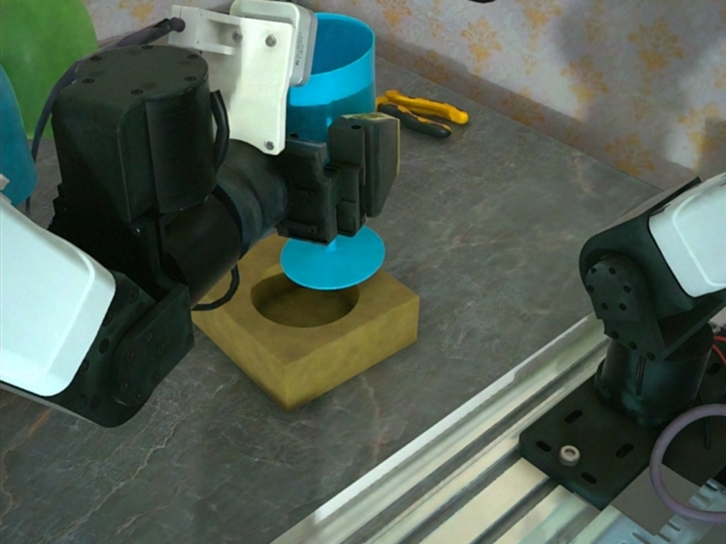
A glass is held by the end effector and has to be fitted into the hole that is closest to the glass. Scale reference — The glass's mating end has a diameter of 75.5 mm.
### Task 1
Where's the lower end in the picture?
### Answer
(332, 254)

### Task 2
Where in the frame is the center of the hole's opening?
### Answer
(305, 291)

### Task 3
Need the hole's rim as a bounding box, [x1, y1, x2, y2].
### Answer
[250, 258, 359, 327]

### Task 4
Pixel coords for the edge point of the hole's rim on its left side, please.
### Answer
(250, 292)

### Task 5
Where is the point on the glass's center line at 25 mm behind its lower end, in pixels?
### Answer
(329, 227)

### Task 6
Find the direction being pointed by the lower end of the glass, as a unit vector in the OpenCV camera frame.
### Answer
[0.07, 0.75, 0.65]

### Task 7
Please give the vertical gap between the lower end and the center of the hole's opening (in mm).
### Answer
18.2

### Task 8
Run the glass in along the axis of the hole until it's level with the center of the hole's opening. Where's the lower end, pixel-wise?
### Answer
(332, 274)

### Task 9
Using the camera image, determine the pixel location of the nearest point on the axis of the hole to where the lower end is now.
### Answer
(304, 271)

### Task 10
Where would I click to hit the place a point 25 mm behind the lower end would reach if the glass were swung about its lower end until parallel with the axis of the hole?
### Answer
(332, 226)

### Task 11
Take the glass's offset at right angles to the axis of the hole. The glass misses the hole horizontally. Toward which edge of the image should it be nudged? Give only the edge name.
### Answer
left

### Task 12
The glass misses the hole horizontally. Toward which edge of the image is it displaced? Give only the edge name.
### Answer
right

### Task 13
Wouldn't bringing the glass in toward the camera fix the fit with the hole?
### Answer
Yes

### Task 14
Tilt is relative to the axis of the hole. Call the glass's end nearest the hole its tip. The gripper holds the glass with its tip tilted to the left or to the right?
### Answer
The tip is tilted to the right.

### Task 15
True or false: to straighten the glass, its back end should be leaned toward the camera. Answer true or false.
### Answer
false
